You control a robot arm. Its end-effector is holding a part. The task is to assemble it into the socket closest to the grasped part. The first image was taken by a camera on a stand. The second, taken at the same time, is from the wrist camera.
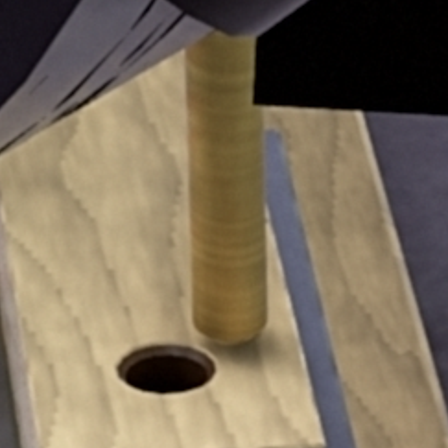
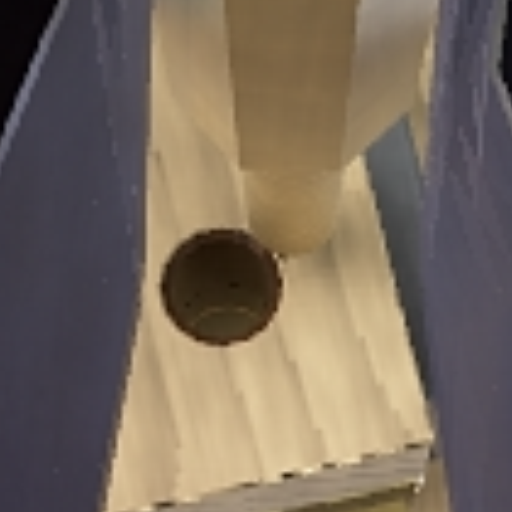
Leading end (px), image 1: [230, 332]
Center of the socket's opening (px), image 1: [166, 367]
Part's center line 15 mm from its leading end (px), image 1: [226, 176]
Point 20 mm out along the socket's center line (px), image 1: [163, 143]
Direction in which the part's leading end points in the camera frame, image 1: [0.07, 0.80, 0.60]
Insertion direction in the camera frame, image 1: [0.05, 0.85, 0.52]
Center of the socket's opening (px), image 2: [221, 285]
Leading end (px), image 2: [292, 213]
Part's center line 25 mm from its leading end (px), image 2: [293, 132]
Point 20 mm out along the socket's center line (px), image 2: [213, 196]
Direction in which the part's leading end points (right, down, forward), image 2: [-0.05, 0.24, 0.97]
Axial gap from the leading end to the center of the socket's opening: 0.8 mm
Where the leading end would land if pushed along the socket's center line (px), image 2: [292, 217]
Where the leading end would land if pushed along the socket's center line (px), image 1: [230, 340]
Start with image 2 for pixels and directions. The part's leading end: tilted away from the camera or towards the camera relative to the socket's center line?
Away
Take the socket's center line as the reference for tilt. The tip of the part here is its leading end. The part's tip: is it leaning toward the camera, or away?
away
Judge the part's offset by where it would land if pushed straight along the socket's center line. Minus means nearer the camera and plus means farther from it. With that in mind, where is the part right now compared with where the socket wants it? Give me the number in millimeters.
+4.4 mm
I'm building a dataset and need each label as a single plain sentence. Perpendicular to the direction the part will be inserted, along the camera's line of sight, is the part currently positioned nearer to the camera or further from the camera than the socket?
It is positioned further from the camera.
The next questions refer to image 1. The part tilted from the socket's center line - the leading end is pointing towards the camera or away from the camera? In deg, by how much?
6 deg away
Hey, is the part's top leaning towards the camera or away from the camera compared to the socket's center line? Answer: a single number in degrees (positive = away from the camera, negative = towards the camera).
-6
